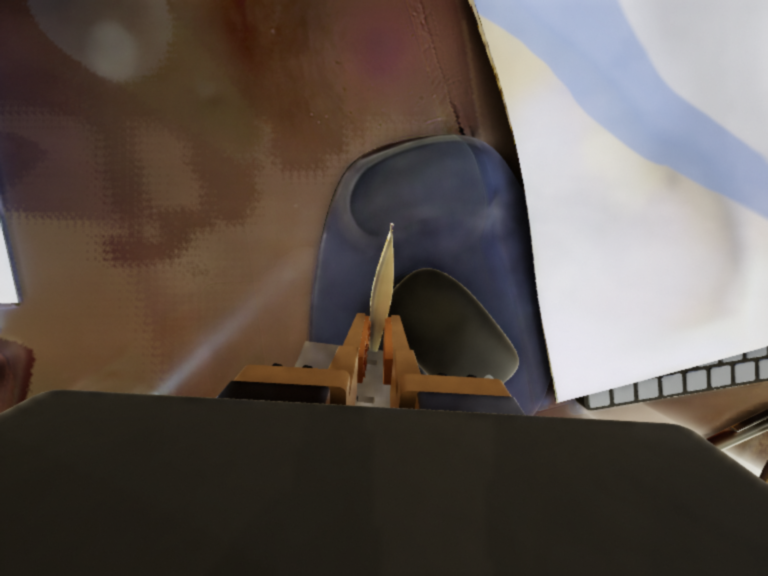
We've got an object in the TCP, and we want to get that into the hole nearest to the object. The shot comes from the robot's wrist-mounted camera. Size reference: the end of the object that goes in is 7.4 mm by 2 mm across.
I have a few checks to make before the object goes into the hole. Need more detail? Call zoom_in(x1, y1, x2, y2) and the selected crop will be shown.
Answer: zoom_in(310, 280, 410, 380)
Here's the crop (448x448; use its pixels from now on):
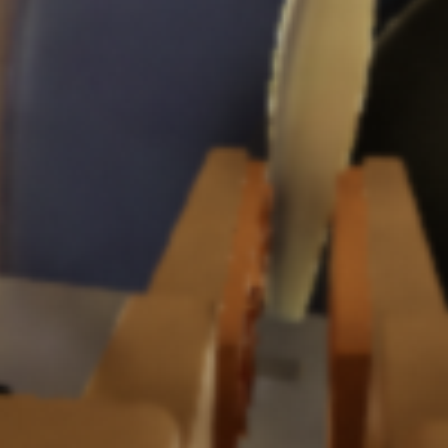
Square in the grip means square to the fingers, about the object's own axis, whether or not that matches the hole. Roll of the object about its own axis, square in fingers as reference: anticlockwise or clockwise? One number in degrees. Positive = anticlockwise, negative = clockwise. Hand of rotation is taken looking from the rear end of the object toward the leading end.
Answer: 6
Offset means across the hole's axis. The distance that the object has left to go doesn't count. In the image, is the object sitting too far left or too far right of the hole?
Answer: Right
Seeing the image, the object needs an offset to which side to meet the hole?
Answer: The left
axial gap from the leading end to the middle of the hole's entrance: 9.6 mm
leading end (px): (284, 316)
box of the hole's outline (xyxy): [233, 352, 304, 382]
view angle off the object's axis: 46°
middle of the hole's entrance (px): (269, 367)
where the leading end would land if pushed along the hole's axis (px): (276, 367)
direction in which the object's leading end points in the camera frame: [-0.13, 0.86, 0.49]
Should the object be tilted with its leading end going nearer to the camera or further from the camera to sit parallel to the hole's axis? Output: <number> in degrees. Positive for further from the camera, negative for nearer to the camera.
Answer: 5
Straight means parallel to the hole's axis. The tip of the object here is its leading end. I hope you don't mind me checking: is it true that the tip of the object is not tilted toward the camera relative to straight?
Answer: No
